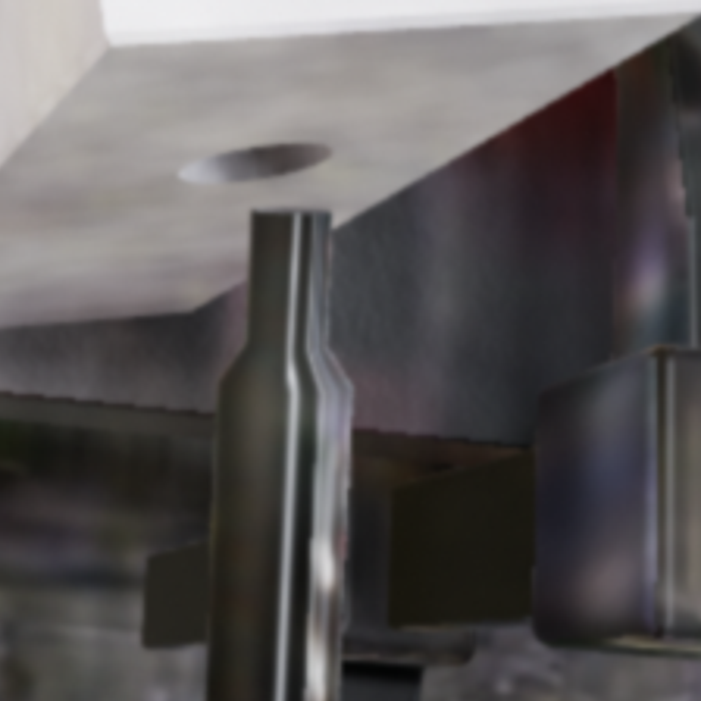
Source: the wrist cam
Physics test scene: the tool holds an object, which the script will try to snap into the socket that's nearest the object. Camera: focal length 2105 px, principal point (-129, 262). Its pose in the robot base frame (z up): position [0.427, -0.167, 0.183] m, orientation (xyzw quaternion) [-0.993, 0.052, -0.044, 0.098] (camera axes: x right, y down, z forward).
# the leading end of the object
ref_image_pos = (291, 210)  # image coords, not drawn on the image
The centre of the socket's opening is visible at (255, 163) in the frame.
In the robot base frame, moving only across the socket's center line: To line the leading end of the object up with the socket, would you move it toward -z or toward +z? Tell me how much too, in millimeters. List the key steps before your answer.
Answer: Move to the right ≈ -2.0 mm, along [0.96, 0.00, 0.29]
Move away from the viewer ≈ 0.3 mm, along [0.29, 0.00, -0.96]
z: -2.0 × 0.29 + 0.3 × -0.96 = -0.9 mm
=> -z, 0.9 mm

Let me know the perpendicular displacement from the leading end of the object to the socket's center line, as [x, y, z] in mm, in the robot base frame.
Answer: [-1.8, 0.0, -0.9]

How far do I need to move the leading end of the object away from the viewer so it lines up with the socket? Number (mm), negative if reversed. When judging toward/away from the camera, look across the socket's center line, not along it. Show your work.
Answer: Leading end at (291, 210), socket at (255, 163)
Gap along the axis ≈ 4.0 mm
Pushed straight in, it lands at (283, 158)
Its miss has a component of 0.9 px toward the viewer
Scale that way ≈ 2.82 px/mm
Offset = 0.9 / 2.82 = 0.3 mm
=> 0.3

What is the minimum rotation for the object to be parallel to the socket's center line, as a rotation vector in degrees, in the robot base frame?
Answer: [-18, 0, 6]

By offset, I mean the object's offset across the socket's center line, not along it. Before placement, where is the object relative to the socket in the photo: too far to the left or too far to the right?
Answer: It's too far to the right.

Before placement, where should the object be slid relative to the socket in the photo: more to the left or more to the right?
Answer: It should be slid more to the left.

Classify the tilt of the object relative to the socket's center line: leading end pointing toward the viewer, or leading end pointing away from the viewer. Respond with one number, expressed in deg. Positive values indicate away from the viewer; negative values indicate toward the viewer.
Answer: -15

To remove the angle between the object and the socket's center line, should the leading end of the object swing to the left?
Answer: Yes
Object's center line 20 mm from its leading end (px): (280, 474)
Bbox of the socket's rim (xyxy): [178, 143, 334, 183]
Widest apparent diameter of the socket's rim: 157 px
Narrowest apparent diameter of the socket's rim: 33 px
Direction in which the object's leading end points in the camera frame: [0.02, -0.99, -0.10]
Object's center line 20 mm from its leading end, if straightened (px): (332, 477)
